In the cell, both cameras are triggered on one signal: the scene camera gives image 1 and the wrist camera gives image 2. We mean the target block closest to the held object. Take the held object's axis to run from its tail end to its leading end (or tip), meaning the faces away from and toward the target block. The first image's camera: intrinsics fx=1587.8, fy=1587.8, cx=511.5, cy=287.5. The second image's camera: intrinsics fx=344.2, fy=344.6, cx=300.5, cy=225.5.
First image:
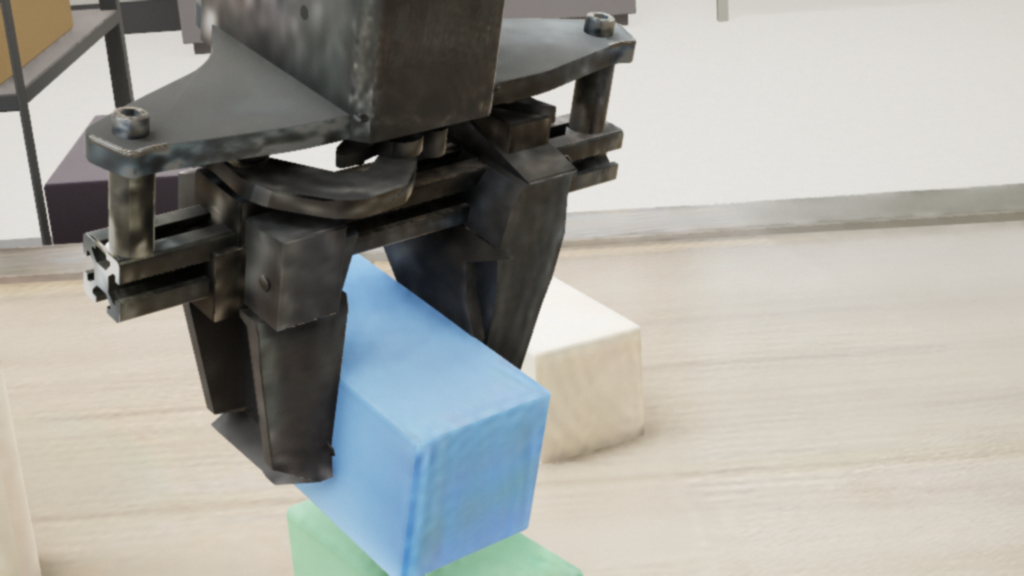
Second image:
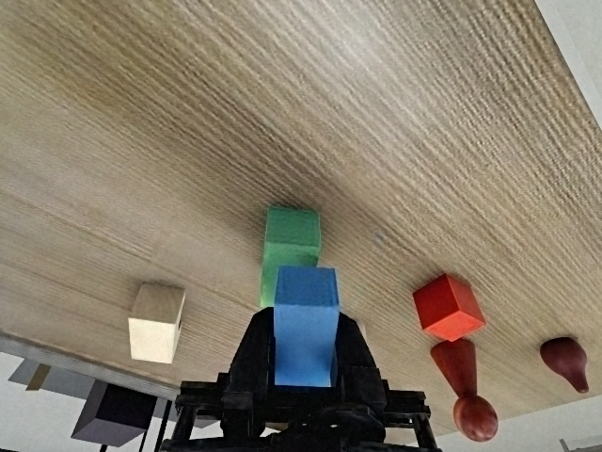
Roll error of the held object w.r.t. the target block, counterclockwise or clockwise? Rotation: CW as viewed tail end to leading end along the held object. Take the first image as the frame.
counterclockwise

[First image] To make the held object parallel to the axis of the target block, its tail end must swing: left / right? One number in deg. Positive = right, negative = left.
-10

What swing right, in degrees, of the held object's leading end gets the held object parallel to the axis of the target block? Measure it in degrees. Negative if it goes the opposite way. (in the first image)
10

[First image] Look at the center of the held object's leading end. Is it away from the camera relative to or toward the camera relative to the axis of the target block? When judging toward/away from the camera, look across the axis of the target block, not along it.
toward

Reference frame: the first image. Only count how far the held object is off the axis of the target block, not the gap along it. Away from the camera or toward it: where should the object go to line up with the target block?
Away from it

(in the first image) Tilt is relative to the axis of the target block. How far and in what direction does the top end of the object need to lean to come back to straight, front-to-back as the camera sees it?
11° away from the camera

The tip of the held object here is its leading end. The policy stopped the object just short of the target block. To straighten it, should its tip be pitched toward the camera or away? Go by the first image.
Its tip should be pitched toward the camera.

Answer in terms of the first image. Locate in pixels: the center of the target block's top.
(426, 536)

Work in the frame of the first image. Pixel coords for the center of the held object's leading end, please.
(364, 466)

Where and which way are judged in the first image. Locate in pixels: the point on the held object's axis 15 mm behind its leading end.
(371, 397)

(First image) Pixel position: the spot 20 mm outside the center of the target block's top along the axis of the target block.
(417, 437)

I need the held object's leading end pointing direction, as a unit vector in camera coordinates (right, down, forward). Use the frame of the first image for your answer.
[-0.13, 0.86, 0.50]

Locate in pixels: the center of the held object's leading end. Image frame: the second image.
(303, 310)

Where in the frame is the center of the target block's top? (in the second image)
(287, 281)

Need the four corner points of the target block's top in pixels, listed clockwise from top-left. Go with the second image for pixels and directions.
(264, 243), (322, 248), (305, 311), (257, 307)

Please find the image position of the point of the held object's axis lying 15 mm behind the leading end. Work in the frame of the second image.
(303, 331)

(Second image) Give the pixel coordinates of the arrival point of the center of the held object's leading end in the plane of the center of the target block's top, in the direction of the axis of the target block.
(303, 285)

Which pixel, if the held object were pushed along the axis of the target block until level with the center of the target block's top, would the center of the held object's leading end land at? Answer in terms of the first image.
(373, 547)

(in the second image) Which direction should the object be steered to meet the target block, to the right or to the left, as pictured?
It should be steered to the left.

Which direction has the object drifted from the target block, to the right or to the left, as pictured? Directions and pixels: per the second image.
It has drifted to the right.
